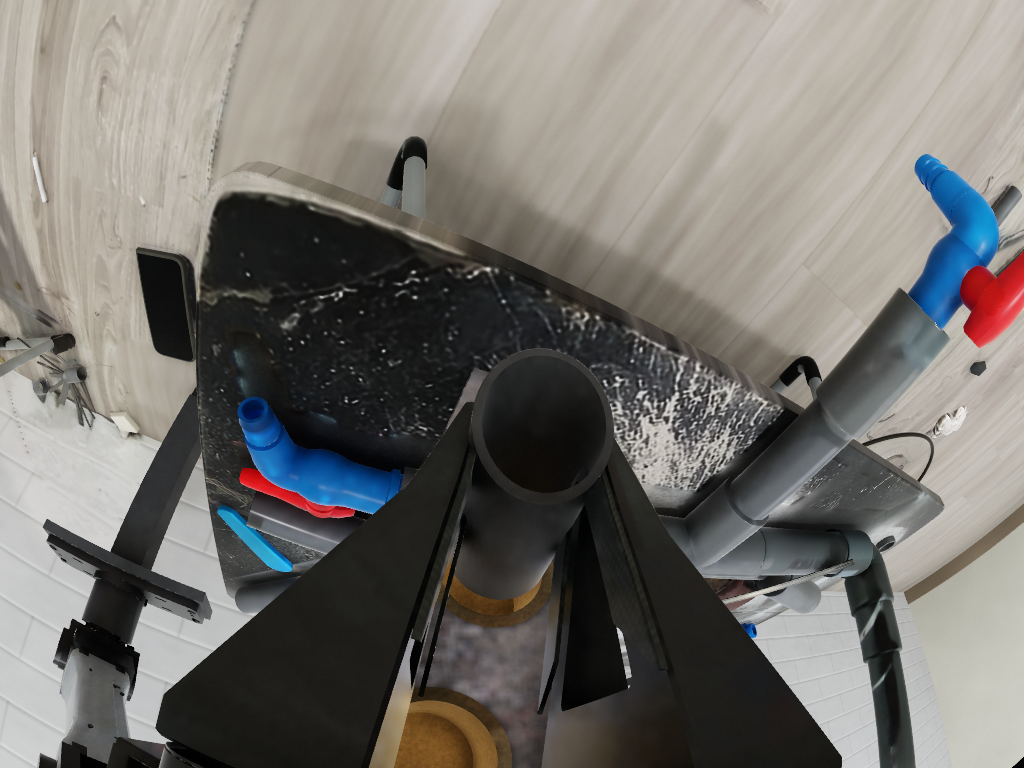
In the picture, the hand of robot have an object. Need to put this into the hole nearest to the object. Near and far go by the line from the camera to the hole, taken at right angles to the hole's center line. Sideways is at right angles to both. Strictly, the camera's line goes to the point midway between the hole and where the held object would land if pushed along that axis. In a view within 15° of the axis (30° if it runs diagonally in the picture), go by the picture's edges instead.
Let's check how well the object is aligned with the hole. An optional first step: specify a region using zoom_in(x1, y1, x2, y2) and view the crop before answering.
zoom_in(340, 320, 680, 660)
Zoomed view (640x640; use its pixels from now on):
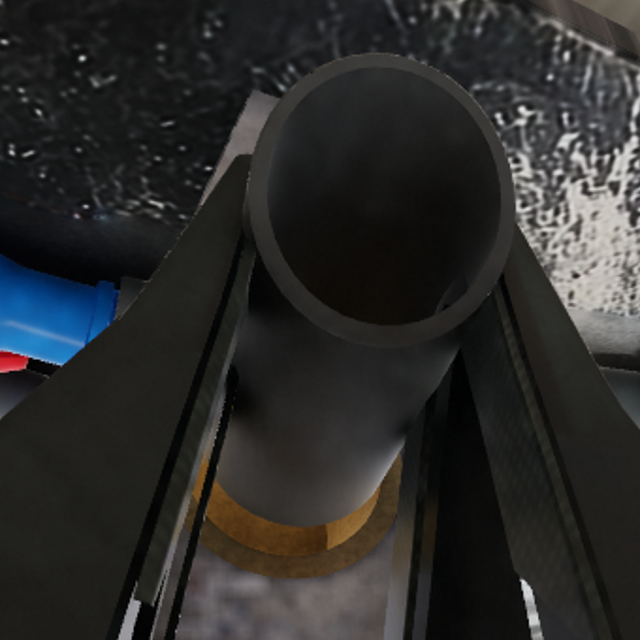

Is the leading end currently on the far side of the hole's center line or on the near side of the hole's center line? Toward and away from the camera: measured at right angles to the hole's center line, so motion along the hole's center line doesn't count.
far side

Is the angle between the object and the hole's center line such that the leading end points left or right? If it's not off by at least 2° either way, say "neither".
right

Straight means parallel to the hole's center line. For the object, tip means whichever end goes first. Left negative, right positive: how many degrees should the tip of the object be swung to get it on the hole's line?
-4°
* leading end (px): (296,441)
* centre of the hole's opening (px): (284,461)
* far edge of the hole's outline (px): (324,388)
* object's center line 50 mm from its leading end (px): (379,213)
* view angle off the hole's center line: 27°
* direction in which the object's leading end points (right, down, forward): [-0.19, 0.73, 0.66]
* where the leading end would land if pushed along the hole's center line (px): (290,452)
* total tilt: 4°
